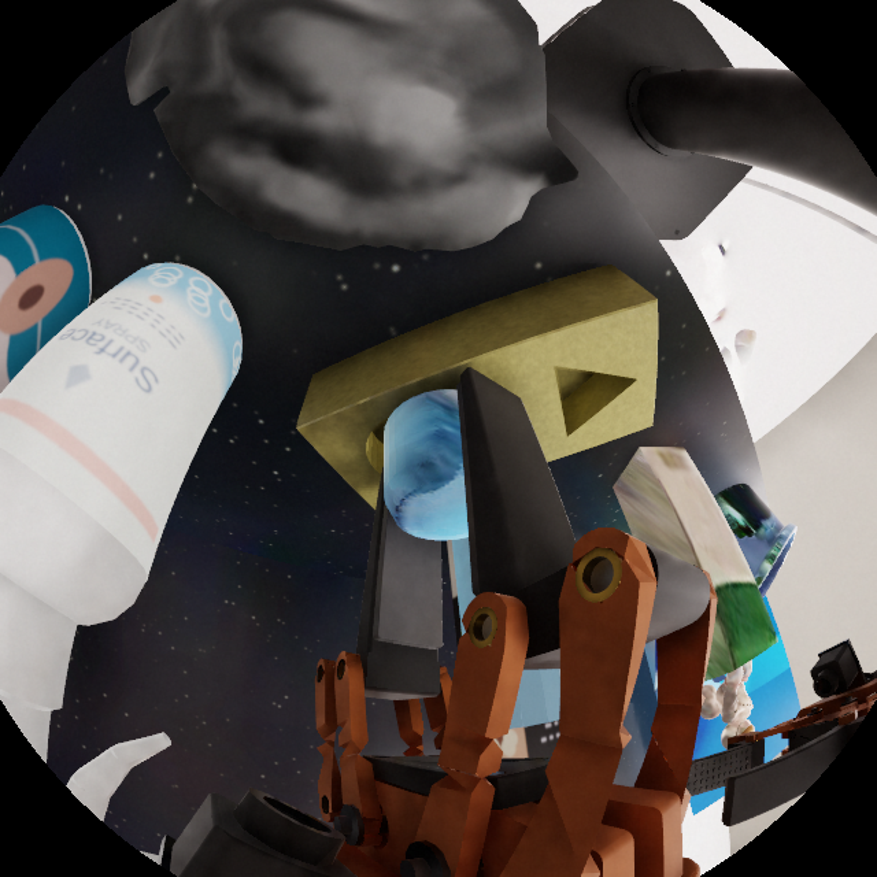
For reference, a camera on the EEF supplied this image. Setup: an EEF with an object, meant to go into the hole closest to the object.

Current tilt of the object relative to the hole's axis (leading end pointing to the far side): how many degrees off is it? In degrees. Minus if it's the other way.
-1
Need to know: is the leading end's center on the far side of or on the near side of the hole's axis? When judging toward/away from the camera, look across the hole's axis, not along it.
Near side
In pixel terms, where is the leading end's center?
[442, 435]
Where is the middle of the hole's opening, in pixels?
[421, 451]
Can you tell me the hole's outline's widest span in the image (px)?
111
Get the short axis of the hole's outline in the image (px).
76
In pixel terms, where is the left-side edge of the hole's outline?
[366, 455]
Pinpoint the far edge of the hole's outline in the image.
[425, 485]
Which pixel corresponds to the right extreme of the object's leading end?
[499, 429]
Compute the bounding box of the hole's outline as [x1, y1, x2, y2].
[366, 408, 476, 485]
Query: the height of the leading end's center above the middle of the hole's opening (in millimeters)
4.0
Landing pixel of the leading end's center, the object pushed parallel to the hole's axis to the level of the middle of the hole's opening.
[441, 426]
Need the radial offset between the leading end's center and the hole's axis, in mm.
13.8
